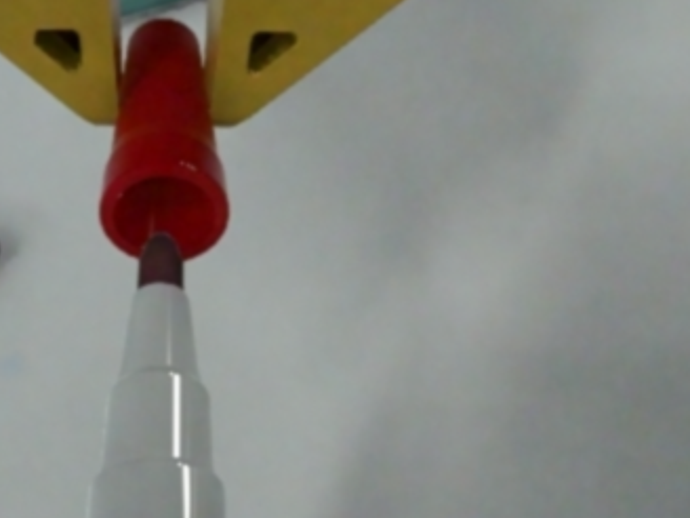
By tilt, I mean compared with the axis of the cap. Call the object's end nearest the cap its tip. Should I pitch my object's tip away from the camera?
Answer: Yes.
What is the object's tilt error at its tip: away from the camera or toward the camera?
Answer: The tip is off by 6° toward the camera.
